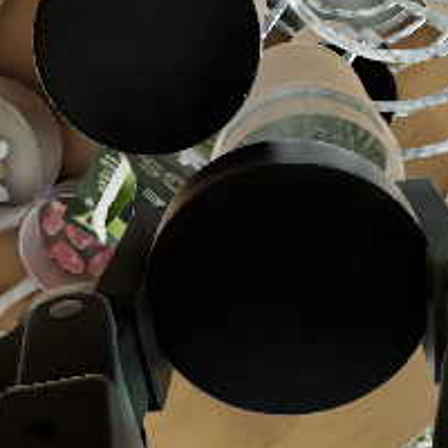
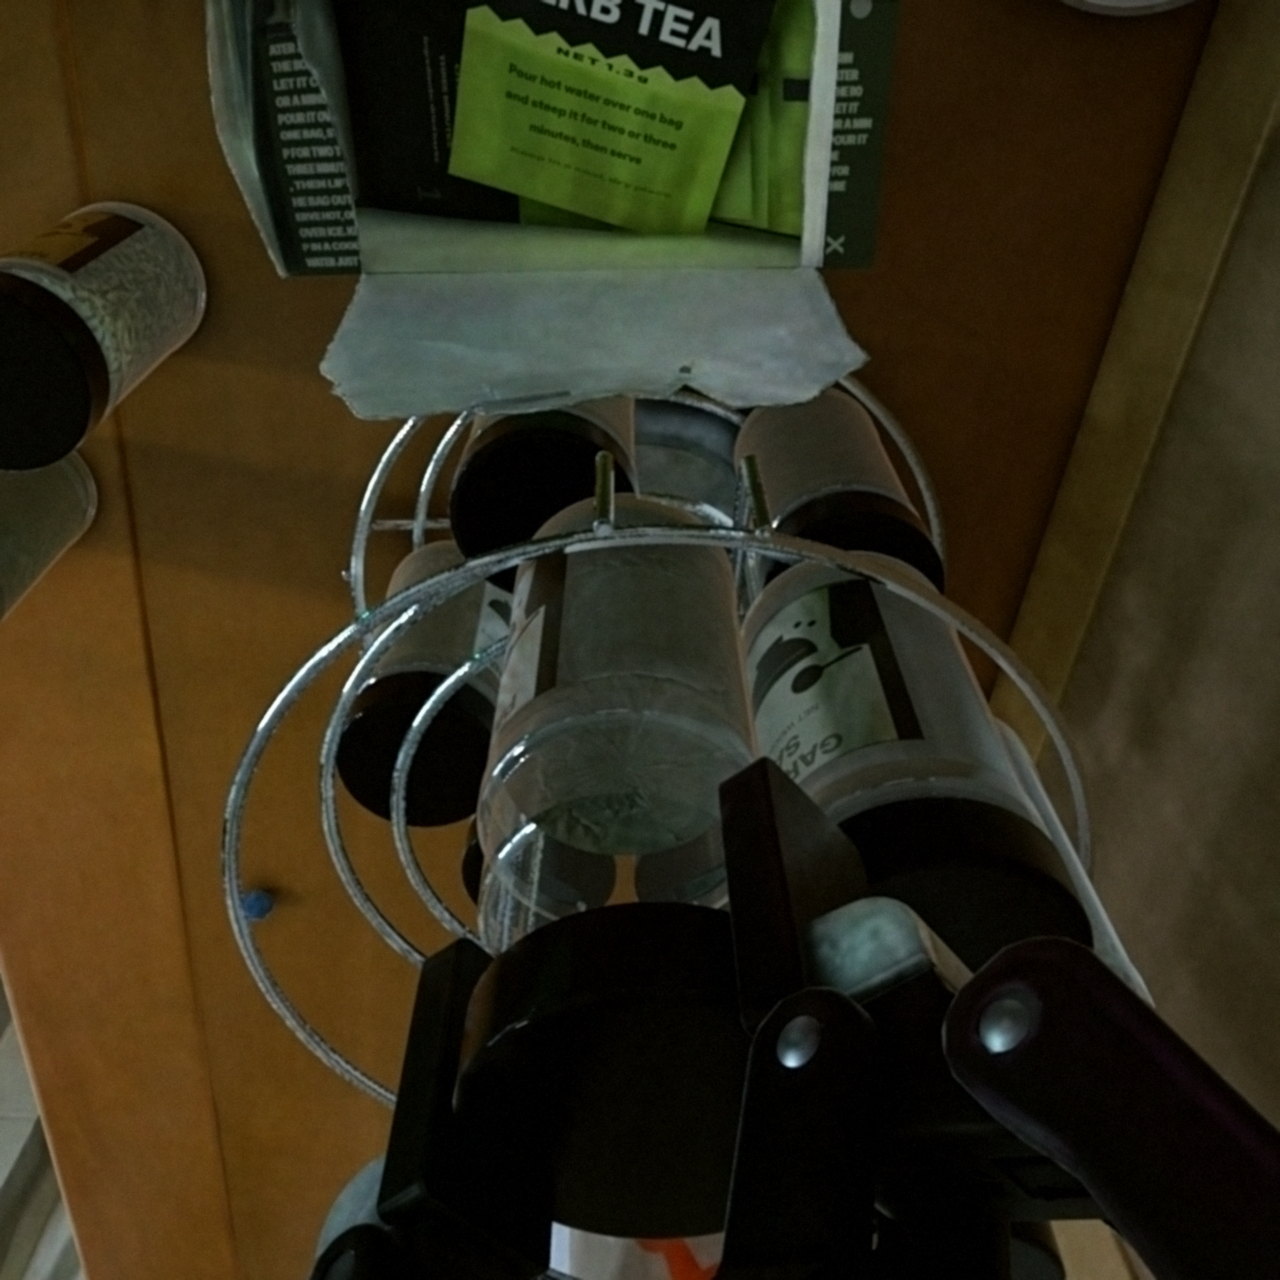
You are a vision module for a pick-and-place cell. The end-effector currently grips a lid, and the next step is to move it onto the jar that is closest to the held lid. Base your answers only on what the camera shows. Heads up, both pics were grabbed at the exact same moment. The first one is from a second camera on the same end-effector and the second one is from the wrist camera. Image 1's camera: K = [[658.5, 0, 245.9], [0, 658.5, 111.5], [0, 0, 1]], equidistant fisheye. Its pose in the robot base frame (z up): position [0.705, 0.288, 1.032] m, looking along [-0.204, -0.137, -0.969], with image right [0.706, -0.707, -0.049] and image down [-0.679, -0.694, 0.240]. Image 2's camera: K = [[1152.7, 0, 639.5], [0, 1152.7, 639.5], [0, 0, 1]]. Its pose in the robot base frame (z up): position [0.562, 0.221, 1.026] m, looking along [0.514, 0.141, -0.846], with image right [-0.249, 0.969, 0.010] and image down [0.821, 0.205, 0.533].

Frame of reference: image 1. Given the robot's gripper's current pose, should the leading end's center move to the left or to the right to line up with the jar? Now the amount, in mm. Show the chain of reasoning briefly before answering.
Leading end at (288, 267), jar at (306, 185)
Gap along the axis ≈ 38.2 mm
Pushed straight on, it lands at (286, 186)
Its miss has a component of 20.2 px to the left
Scale that way ≈ 4.56 px/mm
Offset = 20.2 / 4.56 = 4.4 mm
Answer: 4.4 mm right
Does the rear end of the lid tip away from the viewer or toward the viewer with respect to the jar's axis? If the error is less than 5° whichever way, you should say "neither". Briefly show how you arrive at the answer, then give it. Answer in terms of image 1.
Leading end at (288, 267)
10 mm back along its center line: (290, 297)
If it were straight, that would be at (289, 297)
The difference has a component of 0.3 px away from the viewer
At about 5.65 px/mm, that's 0.3 / 5.65 = 0.1 mm
Its rear end leans asin(0.1 / 10) = 1° that way, so its leading end points toward the viewer
Answer: neither
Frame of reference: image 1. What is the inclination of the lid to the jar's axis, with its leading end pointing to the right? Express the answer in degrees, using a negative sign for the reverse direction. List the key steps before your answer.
Leading end at (288, 267)
10 mm back along its center line: (290, 297)
If it were straight, that would be at (289, 297)
The difference has a component of 1.1 px to the right
At about 6.61 px/mm, that's 1.1 / 6.61 = 0.2 mm
Its rear end leans asin(0.2 / 10) = 1° that way, so its leading end points to the left
Answer: -1
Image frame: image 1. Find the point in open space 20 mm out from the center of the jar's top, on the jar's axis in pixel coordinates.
(310, 221)
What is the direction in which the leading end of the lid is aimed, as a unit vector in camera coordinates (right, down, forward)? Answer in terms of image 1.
[0.03, -0.24, 0.97]
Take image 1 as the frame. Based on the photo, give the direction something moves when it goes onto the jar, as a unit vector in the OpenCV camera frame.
[0.05, -0.24, 0.97]
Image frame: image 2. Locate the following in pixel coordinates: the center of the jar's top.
(624, 834)
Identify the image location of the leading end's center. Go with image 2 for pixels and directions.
(654, 1034)
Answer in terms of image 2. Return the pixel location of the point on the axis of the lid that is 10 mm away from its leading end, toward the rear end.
(654, 1109)
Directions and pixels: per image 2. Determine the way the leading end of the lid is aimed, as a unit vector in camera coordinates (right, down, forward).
[0.01, -0.54, 0.84]
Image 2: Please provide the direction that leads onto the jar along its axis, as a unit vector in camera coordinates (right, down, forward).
[-0.01, -0.53, 0.85]
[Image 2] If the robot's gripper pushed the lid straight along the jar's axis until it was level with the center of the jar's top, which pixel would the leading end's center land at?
(649, 820)
